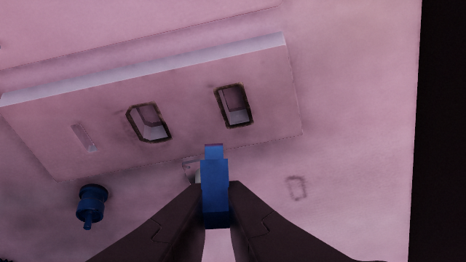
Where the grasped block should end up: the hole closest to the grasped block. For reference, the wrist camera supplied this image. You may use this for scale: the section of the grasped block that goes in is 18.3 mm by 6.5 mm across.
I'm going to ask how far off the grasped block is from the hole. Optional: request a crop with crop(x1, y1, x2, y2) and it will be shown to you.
crop(110, 42, 330, 262)
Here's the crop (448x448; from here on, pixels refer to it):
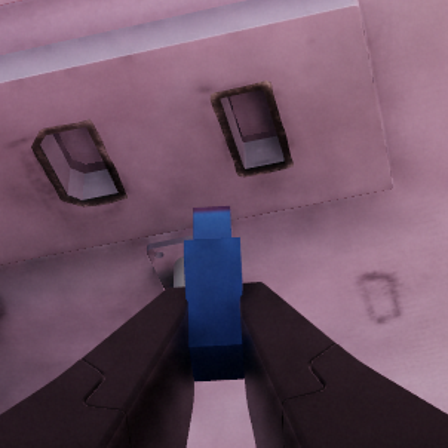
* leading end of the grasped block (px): [214, 242]
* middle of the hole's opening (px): [253, 132]
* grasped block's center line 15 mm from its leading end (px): [216, 307]
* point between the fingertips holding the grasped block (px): [221, 301]
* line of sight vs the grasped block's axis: 48 degrees
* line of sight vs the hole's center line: 43 degrees
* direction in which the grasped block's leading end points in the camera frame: [-0.04, -0.70, 0.72]
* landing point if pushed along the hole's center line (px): [211, 139]
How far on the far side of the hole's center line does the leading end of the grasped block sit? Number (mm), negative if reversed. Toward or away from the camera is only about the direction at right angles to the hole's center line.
1
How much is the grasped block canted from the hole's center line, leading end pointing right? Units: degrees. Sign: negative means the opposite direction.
0
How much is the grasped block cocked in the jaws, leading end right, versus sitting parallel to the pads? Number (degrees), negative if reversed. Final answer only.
0
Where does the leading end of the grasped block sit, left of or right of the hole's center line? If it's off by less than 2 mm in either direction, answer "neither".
left
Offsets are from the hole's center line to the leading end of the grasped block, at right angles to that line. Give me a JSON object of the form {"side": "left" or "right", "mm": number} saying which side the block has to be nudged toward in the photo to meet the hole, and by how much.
{"side": "right", "mm": 8}
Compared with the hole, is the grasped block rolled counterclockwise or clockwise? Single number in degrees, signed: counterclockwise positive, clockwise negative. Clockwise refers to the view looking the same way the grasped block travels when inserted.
-12
